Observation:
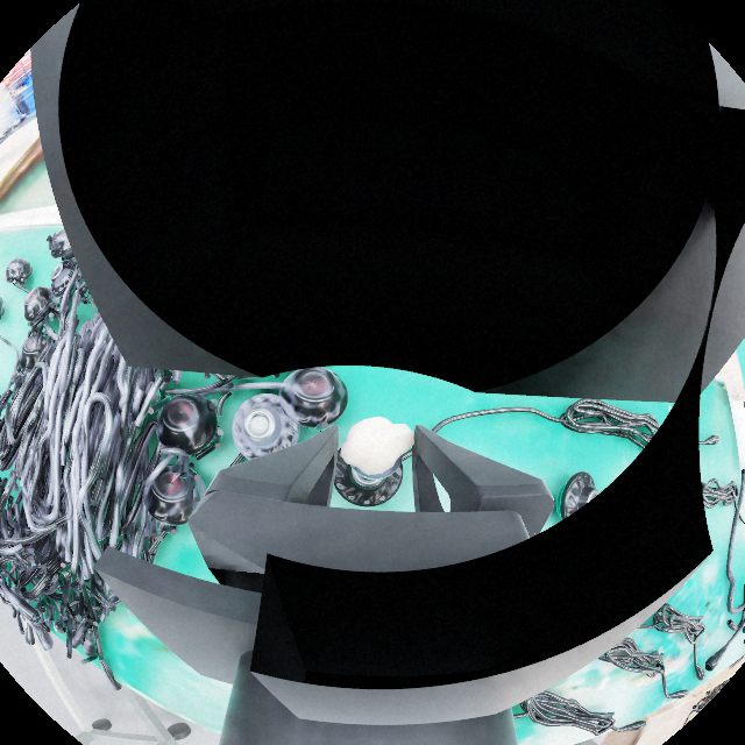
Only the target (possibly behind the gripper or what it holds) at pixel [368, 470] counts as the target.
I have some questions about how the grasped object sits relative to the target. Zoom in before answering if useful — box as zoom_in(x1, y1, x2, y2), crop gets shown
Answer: zoom_in(320, 400, 440, 520)
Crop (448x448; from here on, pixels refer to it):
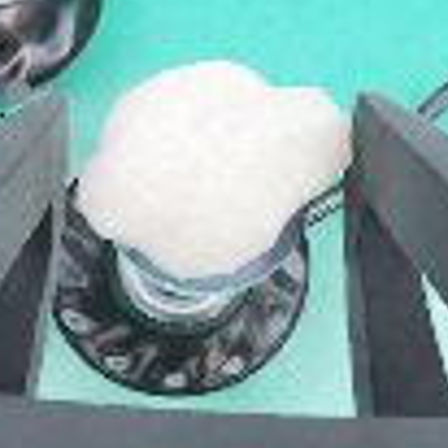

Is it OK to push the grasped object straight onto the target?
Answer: No. Tilt the grasped object's tail end 3° right and 4° down in the image, pivoting on its leading end. Move the grasped object 1.2 mm left and 6.5 mm down in the image. Then slide it straight on.
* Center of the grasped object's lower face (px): [205, 194]
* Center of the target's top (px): [181, 260]
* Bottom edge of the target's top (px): [181, 326]
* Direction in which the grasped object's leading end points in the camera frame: [-0.02, 0.41, 0.91]

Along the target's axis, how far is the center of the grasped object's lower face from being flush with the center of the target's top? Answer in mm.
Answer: Unclear from nearly end-on: probably 17 to 36 mm. A look from the side would help.
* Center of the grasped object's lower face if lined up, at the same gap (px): [195, 248]
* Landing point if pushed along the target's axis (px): [190, 215]
